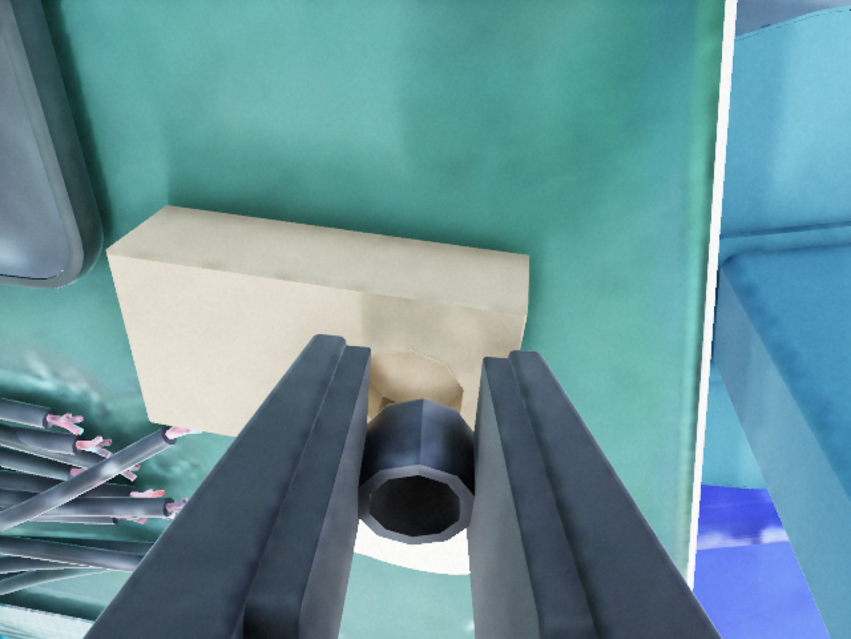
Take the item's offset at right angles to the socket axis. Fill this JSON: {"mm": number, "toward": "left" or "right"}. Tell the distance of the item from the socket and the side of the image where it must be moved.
{"mm": 3, "toward": "left"}

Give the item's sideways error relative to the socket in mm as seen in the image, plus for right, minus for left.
+3 mm

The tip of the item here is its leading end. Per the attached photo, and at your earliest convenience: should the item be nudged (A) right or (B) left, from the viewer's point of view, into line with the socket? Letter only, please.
B

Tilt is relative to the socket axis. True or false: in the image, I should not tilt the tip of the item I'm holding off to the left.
True

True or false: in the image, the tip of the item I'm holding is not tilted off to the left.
False

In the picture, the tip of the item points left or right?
left

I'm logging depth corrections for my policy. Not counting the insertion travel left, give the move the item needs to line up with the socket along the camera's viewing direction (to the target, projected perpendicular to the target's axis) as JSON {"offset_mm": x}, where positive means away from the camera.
{"offset_mm": 3}
